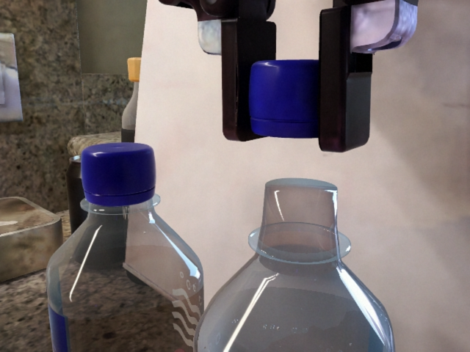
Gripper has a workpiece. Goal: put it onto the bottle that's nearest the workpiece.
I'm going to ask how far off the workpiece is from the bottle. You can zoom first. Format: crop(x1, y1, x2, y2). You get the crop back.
crop(210, 60, 390, 240)
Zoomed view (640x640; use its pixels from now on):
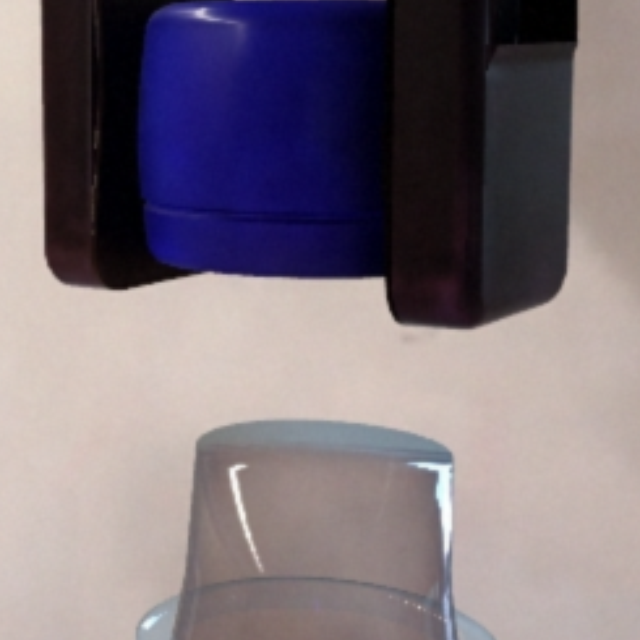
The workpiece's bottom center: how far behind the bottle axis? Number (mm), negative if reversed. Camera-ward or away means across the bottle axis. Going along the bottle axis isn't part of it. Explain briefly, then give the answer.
Bottom at (308, 257), bottle at (323, 448)
Gap along the axis ≈ 16.7 mm
Pushed straight on, it lands at (301, 440)
Its miss has a component of 7.3 px away from the viewer
Scale that way ≈ 2.72 px/mm
Offset = 7.3 / 2.72 = 2.7 mm
Final answer: 2.7
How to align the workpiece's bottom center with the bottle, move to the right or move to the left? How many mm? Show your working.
Bottom at (308, 257), bottle at (323, 448)
Gap along the axis ≈ 16.7 mm
Pushed straight on, it lands at (301, 440)
Its miss has a component of 22.3 px to the left
Scale that way ≈ 11.18 px/mm
Offset = 22.3 / 11.18 = 2.0 mm
Final answer: 2.0 mm right
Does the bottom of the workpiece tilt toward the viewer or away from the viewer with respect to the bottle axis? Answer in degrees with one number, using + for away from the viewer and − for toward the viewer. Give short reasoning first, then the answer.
If it were straight, the workpiece would be seen about 83° from end-on
It's seen about 83° from end-on
Its top leans 83 - 83 = 0°
Final answer: 0
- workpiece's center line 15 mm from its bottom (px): (313, 85)
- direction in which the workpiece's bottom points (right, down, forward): [0.00, 0.97, 0.23]
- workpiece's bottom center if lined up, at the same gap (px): (331, 262)
